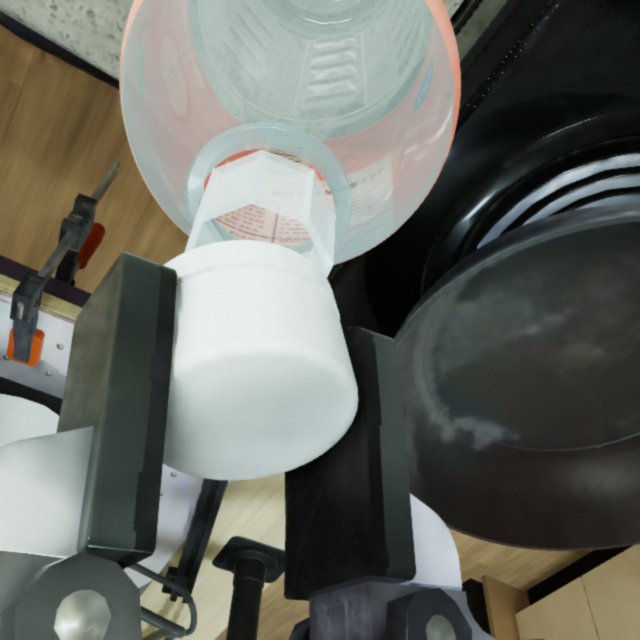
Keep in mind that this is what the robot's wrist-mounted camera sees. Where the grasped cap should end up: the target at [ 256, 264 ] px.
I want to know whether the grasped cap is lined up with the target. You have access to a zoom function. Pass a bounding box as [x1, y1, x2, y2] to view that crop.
[10, 130, 340, 460]
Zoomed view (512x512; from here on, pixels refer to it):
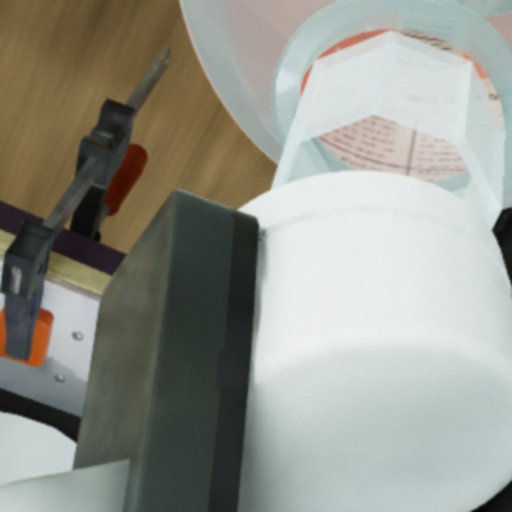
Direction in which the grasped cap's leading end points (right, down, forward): [-0.17, -0.69, 0.70]
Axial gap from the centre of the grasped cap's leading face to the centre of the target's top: 12.7 mm

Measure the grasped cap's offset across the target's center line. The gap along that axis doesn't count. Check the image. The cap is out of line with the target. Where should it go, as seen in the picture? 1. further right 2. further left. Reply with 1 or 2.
1
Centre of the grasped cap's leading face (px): (351, 291)
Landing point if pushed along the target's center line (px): (367, 219)

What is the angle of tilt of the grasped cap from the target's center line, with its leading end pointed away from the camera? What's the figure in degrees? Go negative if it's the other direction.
-3.0

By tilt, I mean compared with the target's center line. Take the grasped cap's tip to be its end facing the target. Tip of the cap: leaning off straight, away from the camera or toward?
Toward
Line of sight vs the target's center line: 34.8°

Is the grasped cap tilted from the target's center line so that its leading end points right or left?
Left

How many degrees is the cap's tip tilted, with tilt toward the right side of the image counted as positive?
-13.0°

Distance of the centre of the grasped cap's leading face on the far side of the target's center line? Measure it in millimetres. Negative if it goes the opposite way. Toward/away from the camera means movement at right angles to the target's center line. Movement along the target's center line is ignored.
+1.9

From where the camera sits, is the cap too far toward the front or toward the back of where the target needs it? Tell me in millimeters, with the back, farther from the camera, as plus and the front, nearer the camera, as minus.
+1.9 mm
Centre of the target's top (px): (383, 208)
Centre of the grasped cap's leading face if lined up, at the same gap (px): (368, 280)
